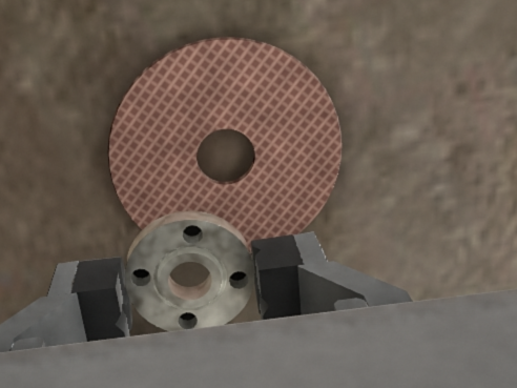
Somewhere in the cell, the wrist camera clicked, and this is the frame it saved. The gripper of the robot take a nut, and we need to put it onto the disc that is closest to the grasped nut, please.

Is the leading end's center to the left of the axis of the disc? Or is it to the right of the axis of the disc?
left
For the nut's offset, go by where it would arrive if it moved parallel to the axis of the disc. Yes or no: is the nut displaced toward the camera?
No
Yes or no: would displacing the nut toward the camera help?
Yes
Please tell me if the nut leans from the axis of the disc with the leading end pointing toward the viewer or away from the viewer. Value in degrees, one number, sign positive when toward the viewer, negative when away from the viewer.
0
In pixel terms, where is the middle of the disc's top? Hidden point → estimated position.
(225, 157)
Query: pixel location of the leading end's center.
(189, 268)
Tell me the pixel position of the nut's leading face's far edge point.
(197, 321)
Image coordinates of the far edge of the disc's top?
(239, 261)
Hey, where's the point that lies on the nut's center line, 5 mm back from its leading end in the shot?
(190, 278)
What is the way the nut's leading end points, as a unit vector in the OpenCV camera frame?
[-0.05, -0.39, 0.92]
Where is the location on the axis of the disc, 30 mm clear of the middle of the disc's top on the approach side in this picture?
(236, 199)
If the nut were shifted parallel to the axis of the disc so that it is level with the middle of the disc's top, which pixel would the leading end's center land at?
(185, 213)
